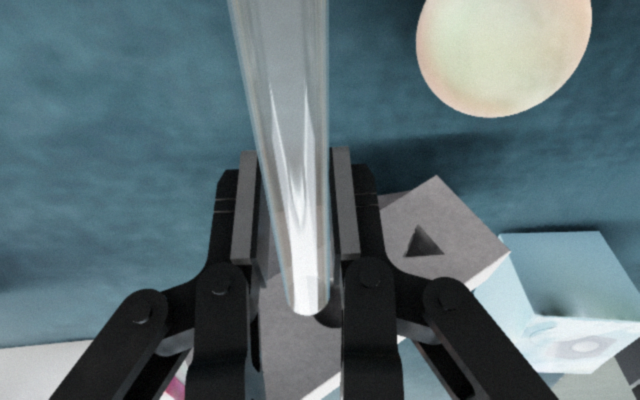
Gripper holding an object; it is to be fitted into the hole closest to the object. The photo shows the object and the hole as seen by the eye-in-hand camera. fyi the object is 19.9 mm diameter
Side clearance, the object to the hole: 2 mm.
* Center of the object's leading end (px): (307, 294)
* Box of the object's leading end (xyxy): [286, 274, 329, 315]
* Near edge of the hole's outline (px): (340, 327)
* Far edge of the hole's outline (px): (329, 278)
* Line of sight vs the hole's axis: 16°
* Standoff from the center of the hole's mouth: 7.8 mm
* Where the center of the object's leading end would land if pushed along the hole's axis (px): (309, 299)
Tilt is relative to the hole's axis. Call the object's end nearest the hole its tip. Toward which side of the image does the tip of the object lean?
Left
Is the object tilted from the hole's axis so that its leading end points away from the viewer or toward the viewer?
Toward
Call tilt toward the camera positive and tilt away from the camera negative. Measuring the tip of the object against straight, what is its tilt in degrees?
+7°
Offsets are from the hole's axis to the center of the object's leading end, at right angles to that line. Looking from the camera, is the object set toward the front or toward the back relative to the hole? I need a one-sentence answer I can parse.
It is set toward the back.
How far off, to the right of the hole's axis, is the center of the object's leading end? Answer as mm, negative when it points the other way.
-11.6
